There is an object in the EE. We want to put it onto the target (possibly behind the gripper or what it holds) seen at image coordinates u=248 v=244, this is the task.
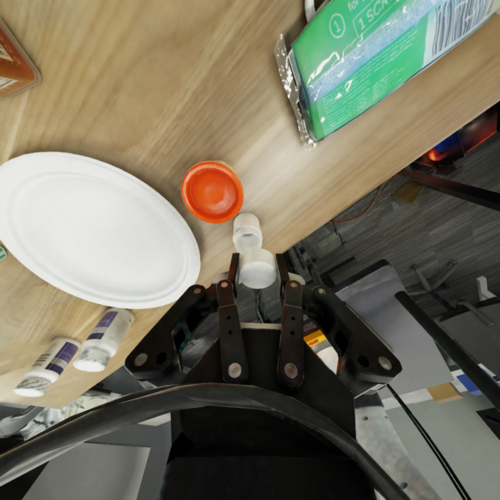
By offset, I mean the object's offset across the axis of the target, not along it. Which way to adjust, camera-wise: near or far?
Near.
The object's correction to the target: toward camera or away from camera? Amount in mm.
Toward camera, 3.3 mm.
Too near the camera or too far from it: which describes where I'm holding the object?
Too far from it.
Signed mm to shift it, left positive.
7.1 mm
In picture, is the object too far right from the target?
Yes
